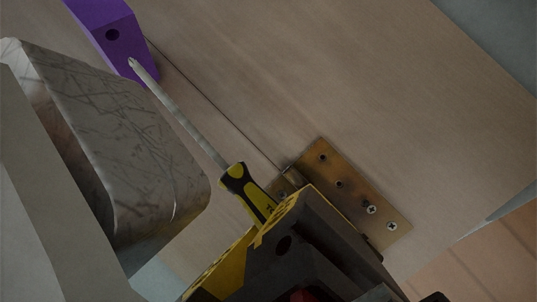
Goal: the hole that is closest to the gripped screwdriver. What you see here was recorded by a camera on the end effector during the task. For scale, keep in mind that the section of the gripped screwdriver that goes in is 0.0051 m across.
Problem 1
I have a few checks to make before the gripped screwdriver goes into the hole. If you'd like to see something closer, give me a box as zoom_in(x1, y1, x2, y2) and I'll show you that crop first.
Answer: zoom_in(70, 0, 170, 100)
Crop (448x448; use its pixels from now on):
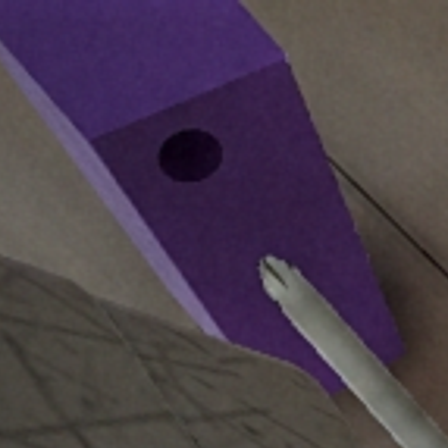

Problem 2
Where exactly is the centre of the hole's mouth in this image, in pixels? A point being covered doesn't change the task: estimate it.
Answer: (190,156)

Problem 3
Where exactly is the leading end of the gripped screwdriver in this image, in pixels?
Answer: (263,260)

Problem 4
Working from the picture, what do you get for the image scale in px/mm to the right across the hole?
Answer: 7.7

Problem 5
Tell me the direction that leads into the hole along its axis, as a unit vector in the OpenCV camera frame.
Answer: [-0.66, -0.75, 0.04]

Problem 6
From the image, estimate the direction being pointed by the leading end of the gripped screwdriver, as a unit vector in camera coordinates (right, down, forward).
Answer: [-0.67, -0.75, 0.03]

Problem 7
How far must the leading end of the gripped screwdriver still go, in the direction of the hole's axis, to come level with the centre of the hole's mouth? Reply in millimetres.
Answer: 16.2 mm

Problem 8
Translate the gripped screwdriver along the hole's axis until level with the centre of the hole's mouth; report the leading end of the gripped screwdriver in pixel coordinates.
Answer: (187,173)

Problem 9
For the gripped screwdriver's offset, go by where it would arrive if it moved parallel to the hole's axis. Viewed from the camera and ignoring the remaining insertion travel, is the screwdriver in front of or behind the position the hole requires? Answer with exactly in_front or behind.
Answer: behind

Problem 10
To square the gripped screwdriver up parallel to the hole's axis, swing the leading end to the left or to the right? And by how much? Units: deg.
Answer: 0.2 deg right
